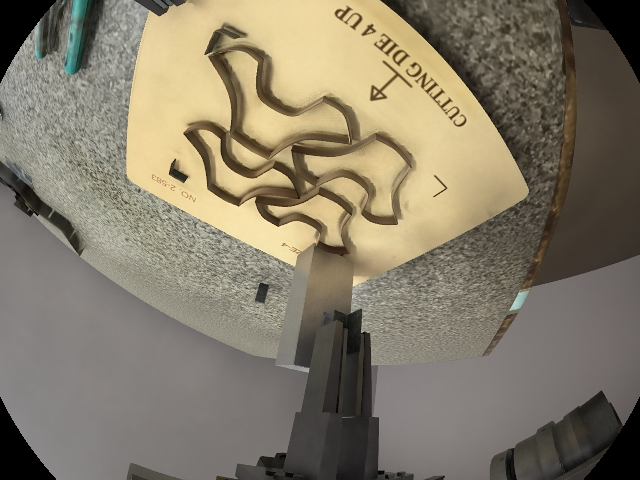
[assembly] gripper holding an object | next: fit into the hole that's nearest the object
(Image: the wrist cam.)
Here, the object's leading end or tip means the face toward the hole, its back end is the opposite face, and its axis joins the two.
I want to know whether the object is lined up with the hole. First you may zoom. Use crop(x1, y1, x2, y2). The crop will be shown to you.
crop(240, 290, 360, 410)
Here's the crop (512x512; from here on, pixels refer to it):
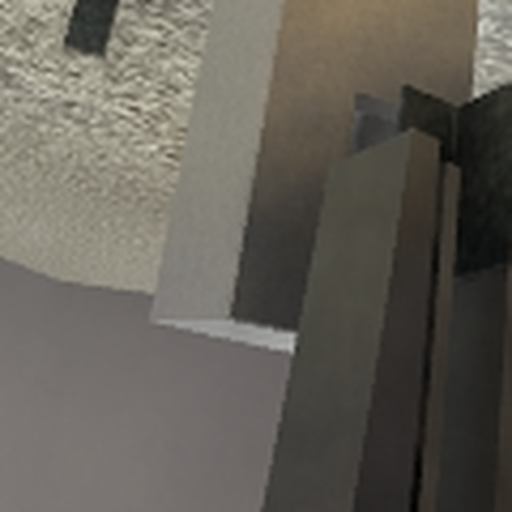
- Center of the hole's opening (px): [380, 194]
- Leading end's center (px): [421, 186]
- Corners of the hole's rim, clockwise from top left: [356, 90], [425, 114], [405, 298], [329, 281]
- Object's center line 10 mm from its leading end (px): [476, 164]
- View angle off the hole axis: 37 deg
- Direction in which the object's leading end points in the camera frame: [-0.58, 0.51, 0.63]
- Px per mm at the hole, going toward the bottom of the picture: 6.9
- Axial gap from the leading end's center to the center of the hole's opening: 20.5 mm
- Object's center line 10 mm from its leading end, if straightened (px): [475, 173]
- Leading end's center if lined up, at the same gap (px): [475, 172]
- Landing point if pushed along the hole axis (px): [328, 207]
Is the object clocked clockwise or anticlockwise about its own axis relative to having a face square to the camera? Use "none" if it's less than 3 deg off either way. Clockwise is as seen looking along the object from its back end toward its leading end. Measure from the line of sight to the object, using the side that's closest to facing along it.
Clockwise
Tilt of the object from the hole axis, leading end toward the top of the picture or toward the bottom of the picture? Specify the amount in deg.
Down, 6 deg
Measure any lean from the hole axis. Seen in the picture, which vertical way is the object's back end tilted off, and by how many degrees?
Up, 6°
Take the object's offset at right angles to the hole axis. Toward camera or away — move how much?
9.1 mm away from the camera.
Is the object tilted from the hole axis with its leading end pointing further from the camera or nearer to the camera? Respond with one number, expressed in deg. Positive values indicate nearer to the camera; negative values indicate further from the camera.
3
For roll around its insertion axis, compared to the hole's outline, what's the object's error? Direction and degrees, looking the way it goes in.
Clockwise 4°
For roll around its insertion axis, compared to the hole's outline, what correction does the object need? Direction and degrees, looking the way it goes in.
Counterclockwise 4°
